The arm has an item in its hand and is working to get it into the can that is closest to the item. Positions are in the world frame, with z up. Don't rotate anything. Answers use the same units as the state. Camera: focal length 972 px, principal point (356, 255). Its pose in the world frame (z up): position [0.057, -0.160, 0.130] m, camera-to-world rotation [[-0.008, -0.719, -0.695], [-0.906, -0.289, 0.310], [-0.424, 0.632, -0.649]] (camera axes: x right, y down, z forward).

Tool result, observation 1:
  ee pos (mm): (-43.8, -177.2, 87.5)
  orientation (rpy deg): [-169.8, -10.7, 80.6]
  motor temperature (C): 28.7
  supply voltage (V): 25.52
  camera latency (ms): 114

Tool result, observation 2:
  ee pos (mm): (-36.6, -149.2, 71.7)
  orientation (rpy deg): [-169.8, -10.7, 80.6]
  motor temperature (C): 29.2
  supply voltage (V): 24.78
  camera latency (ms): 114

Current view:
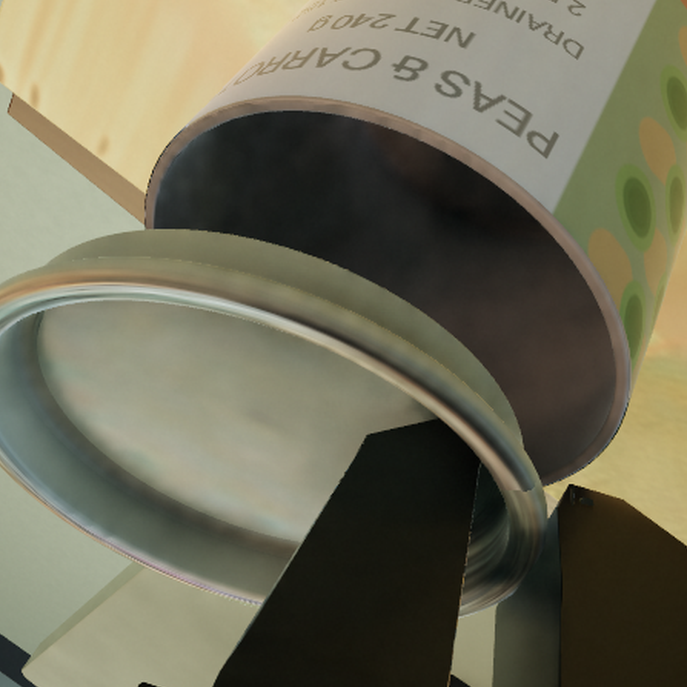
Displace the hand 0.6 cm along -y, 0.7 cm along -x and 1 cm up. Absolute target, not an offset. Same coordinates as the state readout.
(-43.6, -155.2, 81.7)

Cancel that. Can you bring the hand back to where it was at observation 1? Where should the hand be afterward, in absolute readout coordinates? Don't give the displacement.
(-43.8, -177.2, 87.5)

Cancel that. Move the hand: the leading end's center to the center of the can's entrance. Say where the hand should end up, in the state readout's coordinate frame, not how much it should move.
(-34.8, -154.7, 56.1)

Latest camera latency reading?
114 ms
